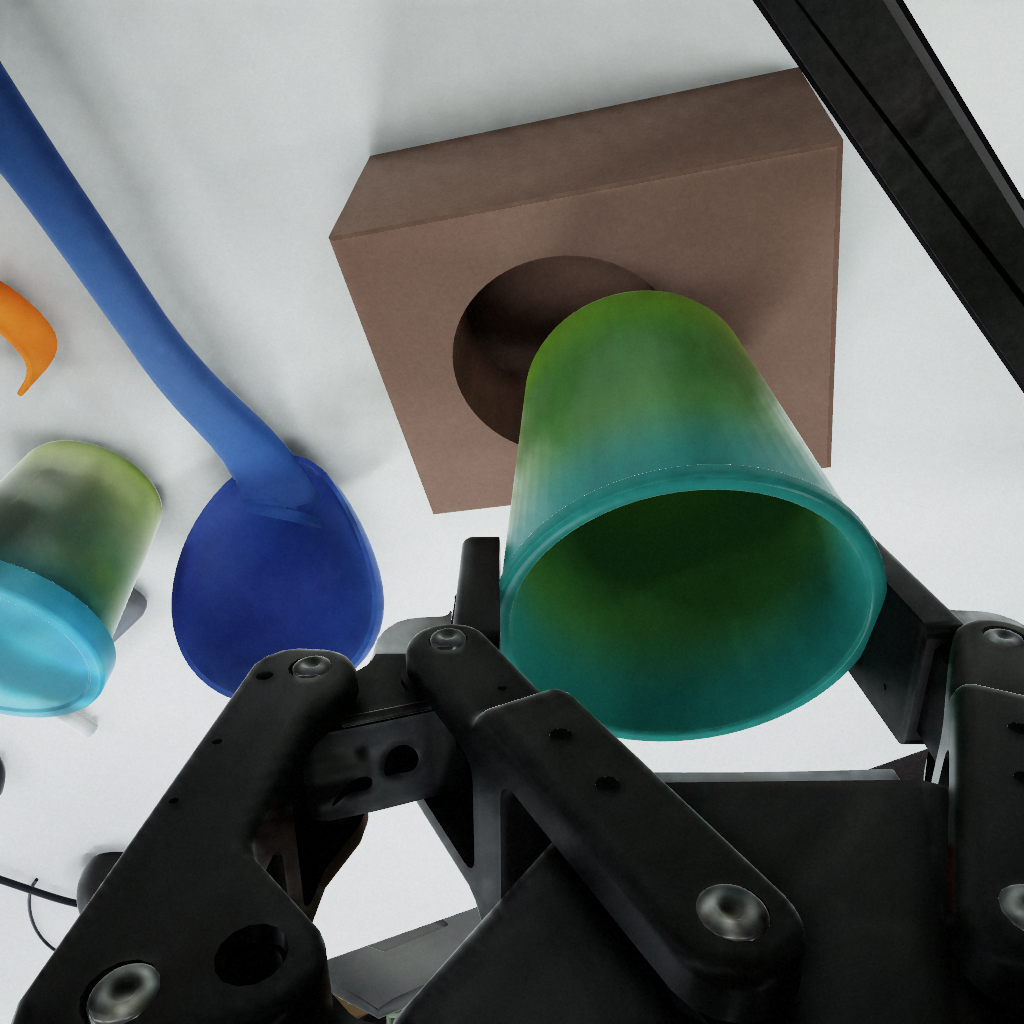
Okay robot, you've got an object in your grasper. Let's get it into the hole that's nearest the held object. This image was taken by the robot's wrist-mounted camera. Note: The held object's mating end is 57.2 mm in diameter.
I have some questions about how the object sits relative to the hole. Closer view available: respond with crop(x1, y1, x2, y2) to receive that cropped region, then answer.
crop(280, 70, 890, 680)
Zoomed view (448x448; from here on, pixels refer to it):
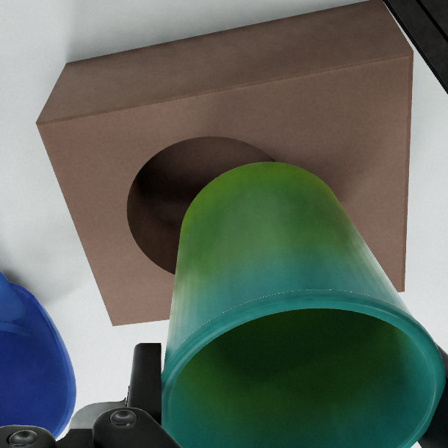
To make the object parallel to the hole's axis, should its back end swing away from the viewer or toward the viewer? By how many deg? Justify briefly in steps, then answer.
Leading end at (260, 233)
50 mm back along its center line: (282, 335)
If it were straight, that would be at (267, 340)
The difference has a component of 4.1 px toward the viewer
At about 2.72 px/mm, that's 4.1 / 2.72 = 1.5 mm
Its back end leans asin(1.5 / 50) = 2° that way, so its leading end points away from the viewer
Answer: 2 degrees away
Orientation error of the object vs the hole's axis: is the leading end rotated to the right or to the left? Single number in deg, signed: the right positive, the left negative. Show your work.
Leading end at (260, 233)
50 mm back along its center line: (282, 335)
If it were straight, that would be at (267, 340)
The difference has a component of 15.2 px to the right
At about 3.81 px/mm, that's 15.2 / 3.81 = 4.0 mm
Its back end leans asin(4.0 / 50) = 5° that way, so its leading end points to the left
Answer: -5
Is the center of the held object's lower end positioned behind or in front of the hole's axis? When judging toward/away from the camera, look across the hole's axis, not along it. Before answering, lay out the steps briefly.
Leading end at (260, 233), hole at (210, 215)
Gap along the axis ≈ 12.5 mm
Pushed straight in, it lands at (258, 212)
Its miss has a component of 1.8 px toward the viewer
Scale that way ≈ 2.5 px/mm
Offset = 1.8 / 2.5 = 0.7 mm
Answer: in front
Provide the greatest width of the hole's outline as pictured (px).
170
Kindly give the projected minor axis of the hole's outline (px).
145
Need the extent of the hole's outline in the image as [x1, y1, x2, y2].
[126, 136, 296, 282]
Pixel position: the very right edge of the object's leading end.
(339, 227)
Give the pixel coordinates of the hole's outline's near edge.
(207, 136)
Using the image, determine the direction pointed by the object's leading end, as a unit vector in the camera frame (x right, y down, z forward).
[-0.01, -0.65, 0.76]
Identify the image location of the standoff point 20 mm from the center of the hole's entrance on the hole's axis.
(209, 250)
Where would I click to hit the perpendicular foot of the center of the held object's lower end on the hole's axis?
(210, 236)
